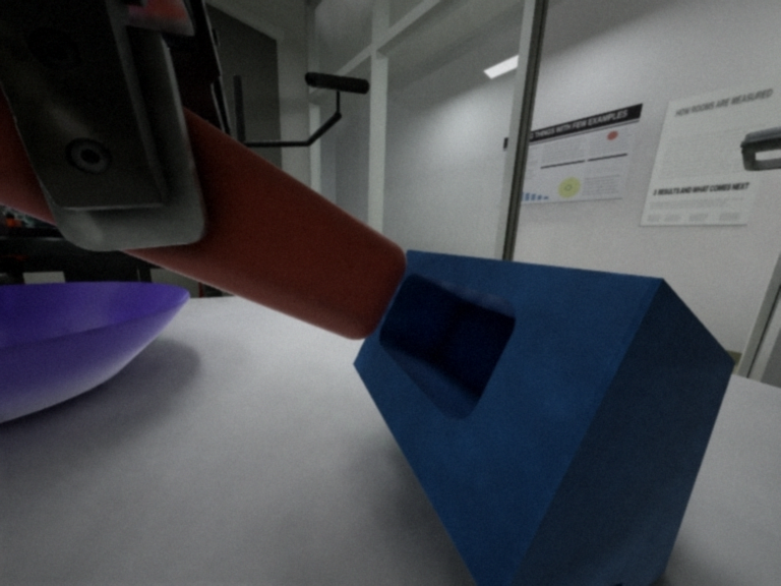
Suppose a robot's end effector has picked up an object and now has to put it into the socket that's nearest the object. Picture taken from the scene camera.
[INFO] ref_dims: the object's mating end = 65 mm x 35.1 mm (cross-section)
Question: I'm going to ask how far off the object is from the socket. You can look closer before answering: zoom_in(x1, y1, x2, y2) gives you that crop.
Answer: zoom_in(110, 106, 590, 586)
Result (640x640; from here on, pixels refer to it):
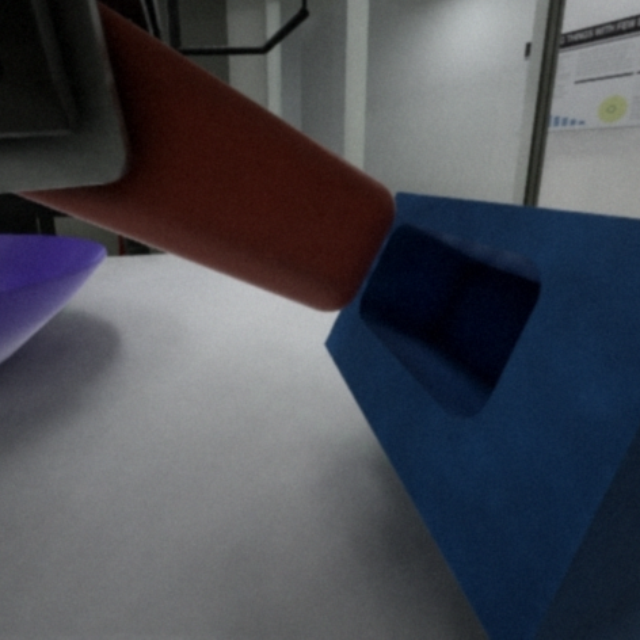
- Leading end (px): [341, 243]
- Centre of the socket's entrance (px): [422, 295]
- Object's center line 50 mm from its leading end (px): [177, 160]
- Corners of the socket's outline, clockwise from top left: [398, 220], [555, 264], [469, 439], [354, 311]
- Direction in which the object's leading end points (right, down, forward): [0.79, 0.42, 0.44]
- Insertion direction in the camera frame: [0.82, 0.38, 0.44]
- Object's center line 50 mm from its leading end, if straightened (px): [174, 167]
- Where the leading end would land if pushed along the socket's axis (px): [391, 266]
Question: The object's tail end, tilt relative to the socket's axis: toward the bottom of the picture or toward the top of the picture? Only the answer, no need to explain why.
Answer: Up
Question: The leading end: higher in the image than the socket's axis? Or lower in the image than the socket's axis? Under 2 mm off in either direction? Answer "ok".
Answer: Higher
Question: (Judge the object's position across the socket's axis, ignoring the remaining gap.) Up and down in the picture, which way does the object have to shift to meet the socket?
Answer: Down
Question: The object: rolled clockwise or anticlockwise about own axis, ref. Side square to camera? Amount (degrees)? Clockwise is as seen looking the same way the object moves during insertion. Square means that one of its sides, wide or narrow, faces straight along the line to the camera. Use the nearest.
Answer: Anticlockwise, 1°
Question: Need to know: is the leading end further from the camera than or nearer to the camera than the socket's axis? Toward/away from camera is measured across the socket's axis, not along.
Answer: Further
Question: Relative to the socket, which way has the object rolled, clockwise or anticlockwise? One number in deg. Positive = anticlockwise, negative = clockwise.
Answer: 2
